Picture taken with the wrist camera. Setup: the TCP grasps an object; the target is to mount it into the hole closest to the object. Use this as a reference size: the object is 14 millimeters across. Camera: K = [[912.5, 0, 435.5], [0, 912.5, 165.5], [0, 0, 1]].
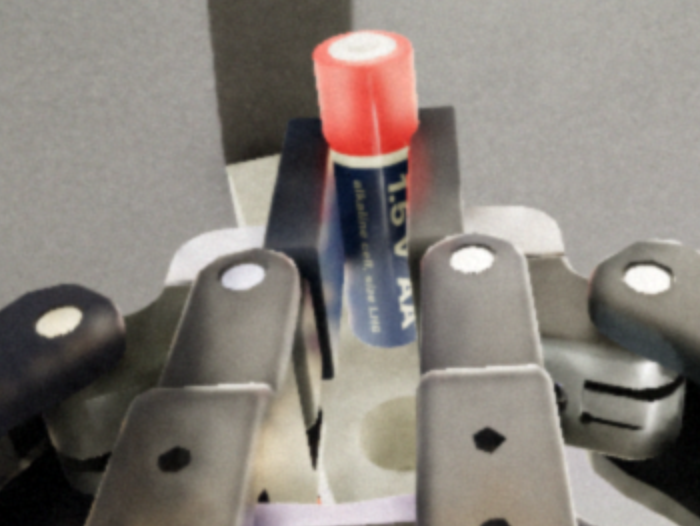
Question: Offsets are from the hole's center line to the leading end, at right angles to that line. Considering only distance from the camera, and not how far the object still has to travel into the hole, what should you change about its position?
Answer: Move it farther from the camera
